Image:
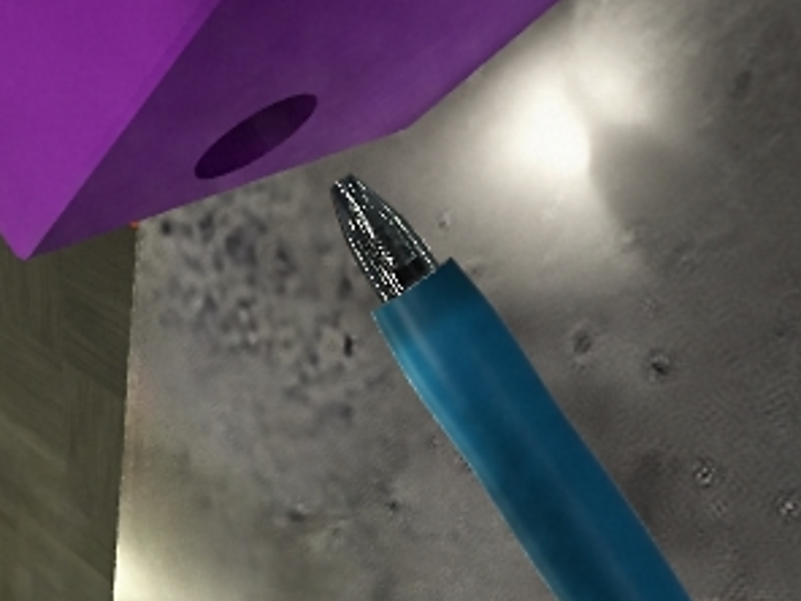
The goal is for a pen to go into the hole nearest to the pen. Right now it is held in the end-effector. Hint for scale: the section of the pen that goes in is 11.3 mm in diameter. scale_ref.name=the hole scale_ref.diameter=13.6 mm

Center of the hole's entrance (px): (257,137)
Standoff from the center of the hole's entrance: 7.5 mm
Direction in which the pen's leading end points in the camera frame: [-0.56, -0.83, -0.01]
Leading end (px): (341,181)
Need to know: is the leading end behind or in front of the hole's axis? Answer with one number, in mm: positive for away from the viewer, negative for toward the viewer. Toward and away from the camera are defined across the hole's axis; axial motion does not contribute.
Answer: 2.1
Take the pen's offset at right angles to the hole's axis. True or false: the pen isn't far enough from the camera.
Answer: False
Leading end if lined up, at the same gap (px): (302,203)
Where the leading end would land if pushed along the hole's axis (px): (297,118)
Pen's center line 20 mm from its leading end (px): (455,349)
